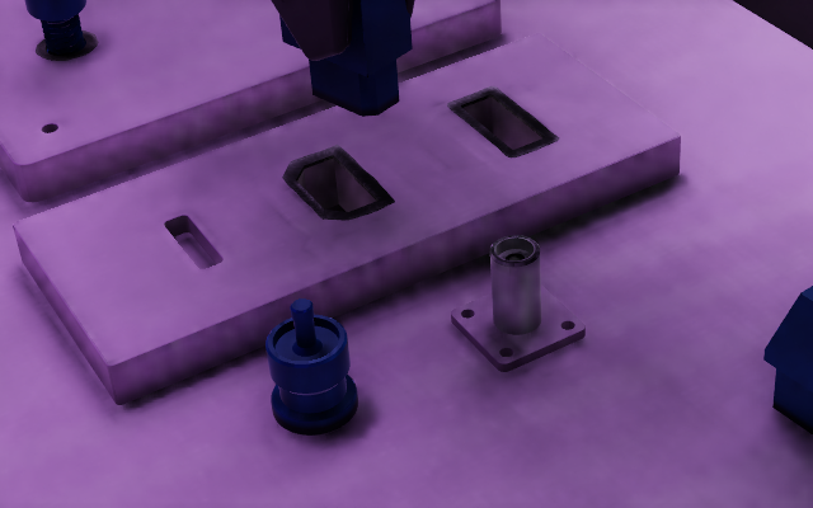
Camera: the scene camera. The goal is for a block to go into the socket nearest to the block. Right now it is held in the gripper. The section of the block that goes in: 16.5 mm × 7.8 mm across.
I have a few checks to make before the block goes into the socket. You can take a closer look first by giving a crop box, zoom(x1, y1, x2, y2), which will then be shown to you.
zoom(230, 20, 490, 280)
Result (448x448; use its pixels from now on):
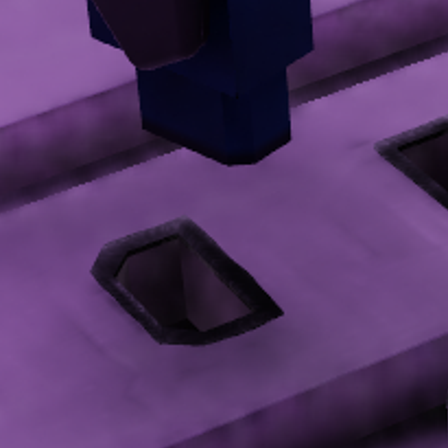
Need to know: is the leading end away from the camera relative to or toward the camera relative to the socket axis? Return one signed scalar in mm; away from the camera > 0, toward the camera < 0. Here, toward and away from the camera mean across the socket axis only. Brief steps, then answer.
Leading end at x=210, y=131, socket at x=177, y=286
Gap along the axis ≈ 15.6 mm
Pushed straight in, it lands at x=222, y=252
Its miss has a component of 27.9 px away from the camera
Scale that way ≈ 5.22 px/mm
Offset = 27.9 / 5.22 = 5.3 mm
Answer: 5.3
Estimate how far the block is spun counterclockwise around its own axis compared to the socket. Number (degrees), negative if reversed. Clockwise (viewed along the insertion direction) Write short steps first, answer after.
Across its leading end, its midline runs from x=184, y=147 to x=235, y=115
Matched to the socket, that would run from x=177, y=143 to x=242, y=120
So it's rolled about 18° counterclockwise
Answer: 18
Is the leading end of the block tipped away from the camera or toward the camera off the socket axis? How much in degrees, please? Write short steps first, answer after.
Leading end at x=210, y=131
10 mm back along its center line: x=202, y=49
If it were straight, that would be at x=201, y=49
The difference has a component of 0.2 px away from the camera
At about 4.87 px/mm, that's 0.2 / 4.87 = 0.0 mm
Its upper end leans asin(0.0 / 10) = 0° that way
Answer: 0°
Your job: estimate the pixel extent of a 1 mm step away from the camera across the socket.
5.3
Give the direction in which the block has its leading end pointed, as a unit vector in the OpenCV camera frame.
[0.06, 0.80, 0.60]
